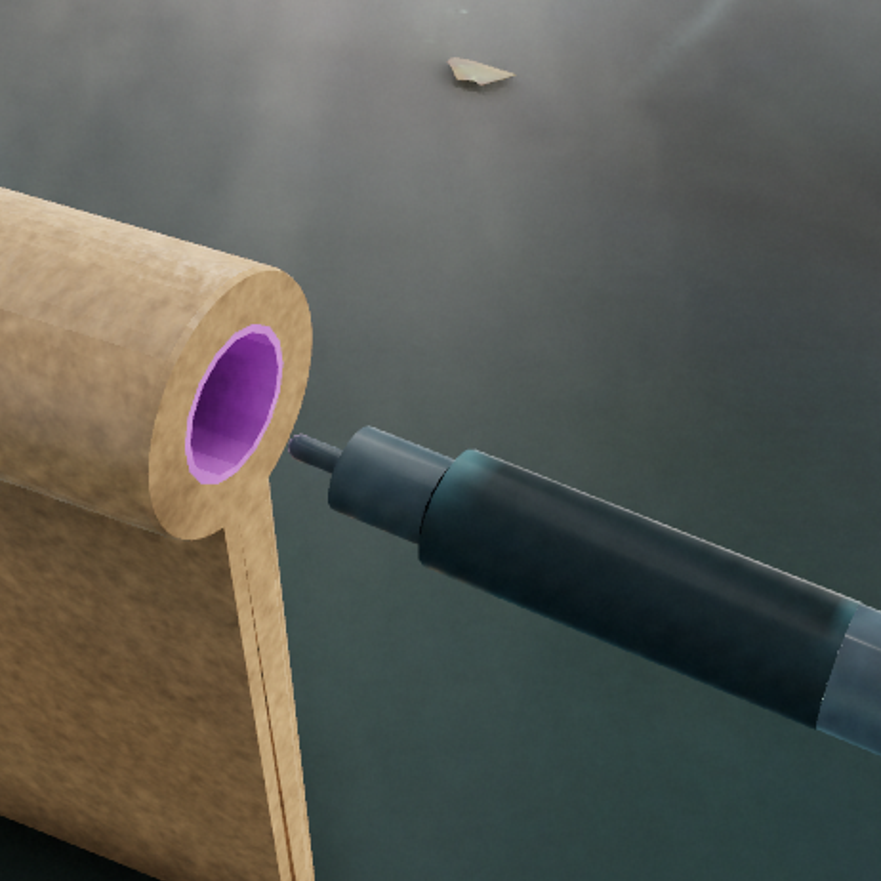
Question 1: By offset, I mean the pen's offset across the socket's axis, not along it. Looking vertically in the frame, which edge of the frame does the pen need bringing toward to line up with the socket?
The top edge
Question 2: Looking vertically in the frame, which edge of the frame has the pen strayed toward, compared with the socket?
The bottom edge
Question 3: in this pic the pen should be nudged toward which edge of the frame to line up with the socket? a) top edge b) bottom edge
a
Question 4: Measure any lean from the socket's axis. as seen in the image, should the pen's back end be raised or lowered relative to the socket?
it should be raised.
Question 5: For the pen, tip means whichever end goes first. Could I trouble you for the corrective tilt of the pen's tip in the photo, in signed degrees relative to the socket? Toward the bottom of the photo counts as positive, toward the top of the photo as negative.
+4°
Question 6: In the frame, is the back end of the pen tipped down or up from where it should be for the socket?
down
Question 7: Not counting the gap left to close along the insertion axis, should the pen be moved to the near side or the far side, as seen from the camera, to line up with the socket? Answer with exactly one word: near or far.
far
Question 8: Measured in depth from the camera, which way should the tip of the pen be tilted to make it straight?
Away from the camera
